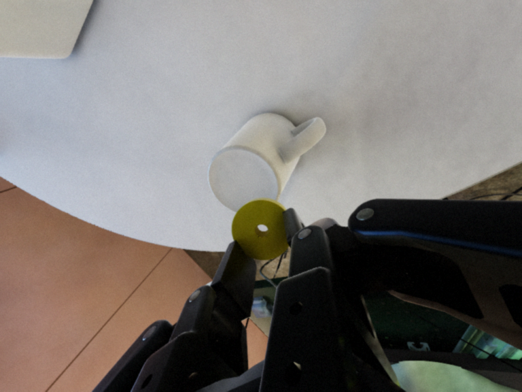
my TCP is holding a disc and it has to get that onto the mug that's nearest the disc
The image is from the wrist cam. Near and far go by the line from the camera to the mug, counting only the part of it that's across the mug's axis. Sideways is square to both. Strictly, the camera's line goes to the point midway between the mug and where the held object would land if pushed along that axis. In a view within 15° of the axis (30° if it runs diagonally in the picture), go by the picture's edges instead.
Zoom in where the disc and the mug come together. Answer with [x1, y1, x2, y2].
[150, 90, 350, 290]
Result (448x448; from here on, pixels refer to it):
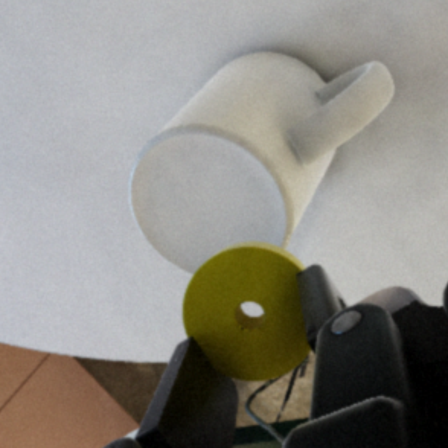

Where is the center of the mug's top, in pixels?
(207, 211)

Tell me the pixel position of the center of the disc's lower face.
(254, 303)

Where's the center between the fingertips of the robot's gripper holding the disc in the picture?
(268, 335)

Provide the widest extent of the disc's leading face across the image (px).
127 px

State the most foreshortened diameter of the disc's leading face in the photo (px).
121 px

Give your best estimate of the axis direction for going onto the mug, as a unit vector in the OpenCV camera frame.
[0.25, -0.51, 0.82]

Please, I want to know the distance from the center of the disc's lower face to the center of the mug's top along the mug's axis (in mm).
37.9 mm

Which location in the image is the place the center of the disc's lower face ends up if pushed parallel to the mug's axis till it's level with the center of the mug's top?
(278, 236)

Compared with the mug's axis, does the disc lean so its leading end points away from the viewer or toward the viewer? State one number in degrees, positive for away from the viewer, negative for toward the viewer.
24.7

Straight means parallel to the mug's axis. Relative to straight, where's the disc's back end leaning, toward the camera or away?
It's leaning toward the camera.

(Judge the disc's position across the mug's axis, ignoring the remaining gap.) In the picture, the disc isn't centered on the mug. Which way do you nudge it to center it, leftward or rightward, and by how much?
Leftward, 27.2 mm

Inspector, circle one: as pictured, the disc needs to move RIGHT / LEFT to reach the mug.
Left
